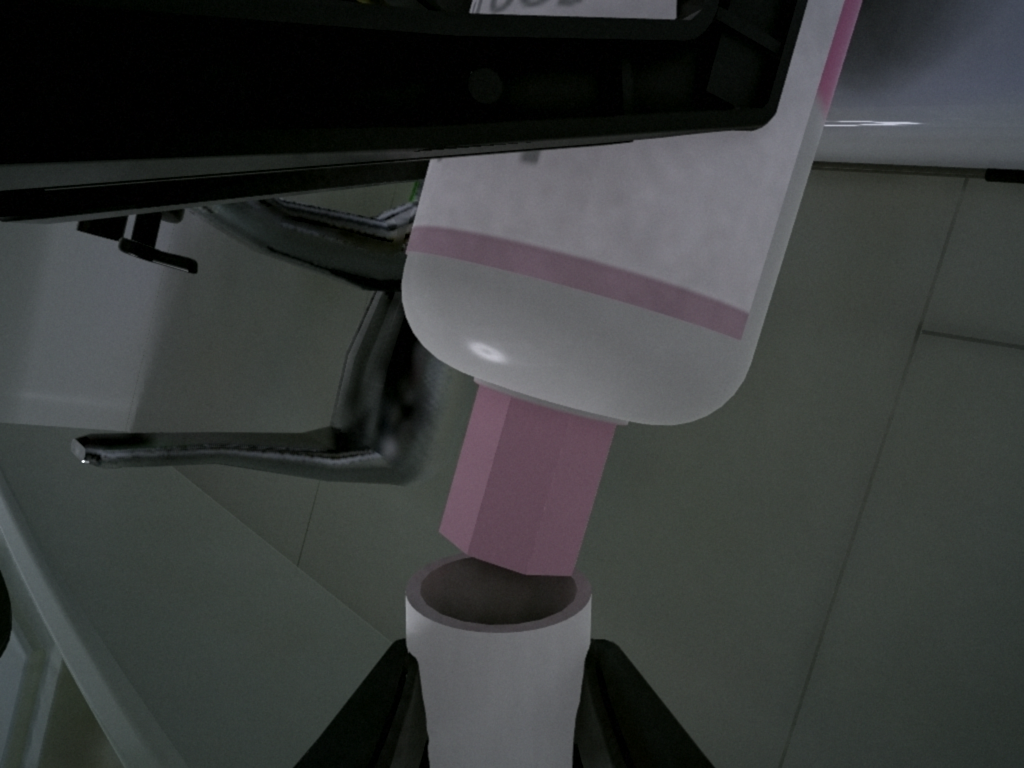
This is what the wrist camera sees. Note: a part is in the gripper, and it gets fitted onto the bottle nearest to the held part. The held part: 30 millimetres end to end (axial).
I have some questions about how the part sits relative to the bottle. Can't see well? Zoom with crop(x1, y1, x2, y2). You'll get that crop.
crop(280, 378, 670, 768)
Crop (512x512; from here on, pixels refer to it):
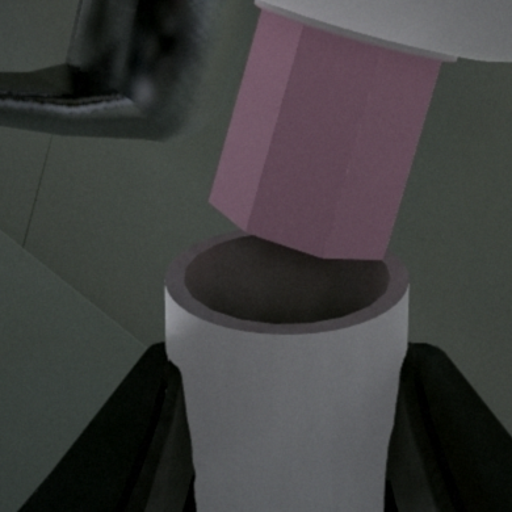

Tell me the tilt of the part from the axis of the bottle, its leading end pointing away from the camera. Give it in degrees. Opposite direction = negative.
-7

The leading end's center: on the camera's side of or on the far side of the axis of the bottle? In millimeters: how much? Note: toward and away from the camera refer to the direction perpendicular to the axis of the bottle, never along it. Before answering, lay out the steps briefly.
Leading end at (287, 273), bottle at (301, 221)
Gap along the axis ≈ 5.2 mm
Pushed straight on, it lands at (301, 222)
Its miss has a component of 0.6 px towards the camera
Scale that way ≈ 2.99 px/mm
Offset = 0.6 / 2.99 = 0.2 mm
=> Camera's side, 0.2 mm

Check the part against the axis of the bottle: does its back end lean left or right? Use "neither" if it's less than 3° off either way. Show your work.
Leading end at (287, 273)
20 mm back along its center line: (286, 459)
If it were straight, that would be at (233, 463)
The difference has a component of 50.2 px right
At about 10.05 px/mm, that's 50.2 / 10.05 = 5.0 mm
Its back end leans asin(5.0 / 20) = 14° that way, so its leading end points left
=> Right
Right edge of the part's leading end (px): (409, 279)
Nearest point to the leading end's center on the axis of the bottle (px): (287, 272)
